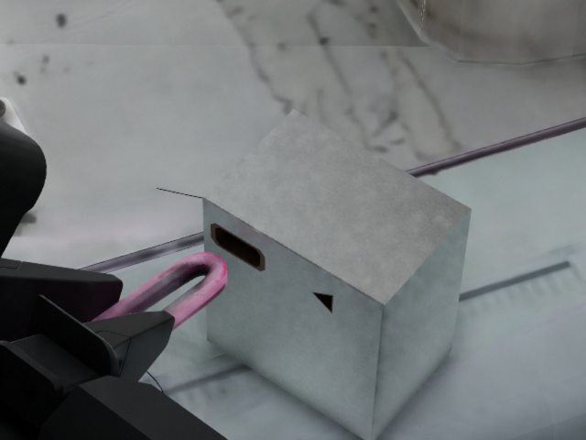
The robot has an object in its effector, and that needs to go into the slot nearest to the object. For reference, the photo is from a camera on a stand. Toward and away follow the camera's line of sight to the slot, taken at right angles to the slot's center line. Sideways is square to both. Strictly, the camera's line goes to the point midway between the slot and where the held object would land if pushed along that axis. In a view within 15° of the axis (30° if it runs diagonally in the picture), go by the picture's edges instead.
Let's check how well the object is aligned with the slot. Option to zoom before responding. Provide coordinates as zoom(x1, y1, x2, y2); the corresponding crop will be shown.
zoom(130, 190, 280, 340)
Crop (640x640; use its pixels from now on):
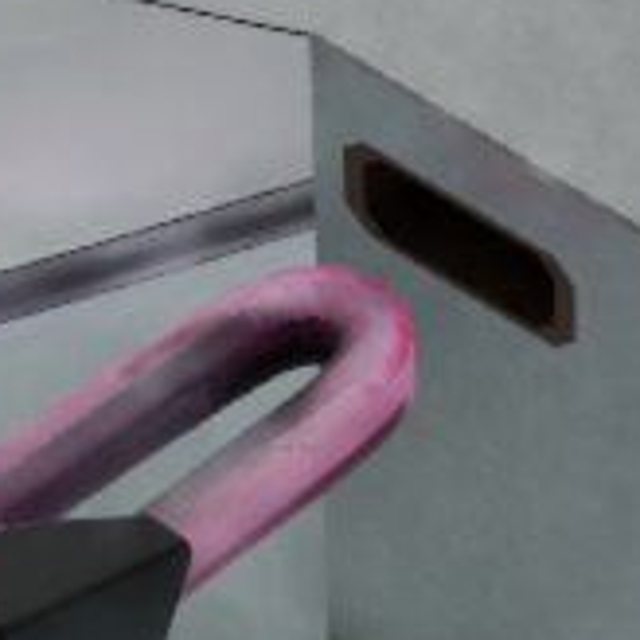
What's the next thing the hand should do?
Swing the object's tail end 7° right, pivoting on its leading end. Roll it 5° clockwise, as seen from its tail end. Shift the object 0.7 mm right and 1.4 mm away from the camera. Then guide it straight in.
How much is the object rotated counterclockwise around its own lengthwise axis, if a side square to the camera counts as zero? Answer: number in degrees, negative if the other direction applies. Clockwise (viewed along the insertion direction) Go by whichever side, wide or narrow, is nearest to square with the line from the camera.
+36
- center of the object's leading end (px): (384, 306)
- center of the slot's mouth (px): (459, 245)
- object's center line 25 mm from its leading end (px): (134, 495)
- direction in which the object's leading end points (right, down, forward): [0.68, -0.52, 0.52]
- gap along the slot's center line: 8.6 mm
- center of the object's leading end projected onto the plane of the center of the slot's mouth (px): (458, 231)
